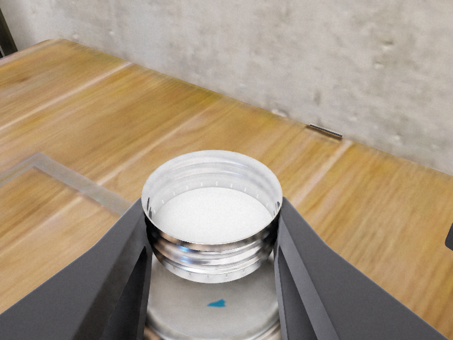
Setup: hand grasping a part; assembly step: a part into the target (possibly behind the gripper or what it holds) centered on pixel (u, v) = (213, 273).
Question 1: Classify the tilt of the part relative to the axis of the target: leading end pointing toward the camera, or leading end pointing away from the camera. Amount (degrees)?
0°
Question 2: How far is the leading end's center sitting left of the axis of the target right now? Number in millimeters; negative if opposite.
-1
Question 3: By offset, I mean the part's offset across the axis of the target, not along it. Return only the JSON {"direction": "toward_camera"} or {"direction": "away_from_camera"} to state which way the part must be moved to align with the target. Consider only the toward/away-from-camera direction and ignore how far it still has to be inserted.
{"direction": "toward_camera"}
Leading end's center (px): (213, 234)
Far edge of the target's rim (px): (210, 222)
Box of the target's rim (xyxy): [141, 222, 284, 337]
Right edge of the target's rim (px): (283, 268)
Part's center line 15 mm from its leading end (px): (212, 196)
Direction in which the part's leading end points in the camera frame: [0.00, 0.78, 0.63]
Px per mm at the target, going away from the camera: 2.6
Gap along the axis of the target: 15 mm
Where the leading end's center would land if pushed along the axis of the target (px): (214, 266)
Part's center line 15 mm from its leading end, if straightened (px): (211, 196)
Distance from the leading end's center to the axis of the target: 3 mm
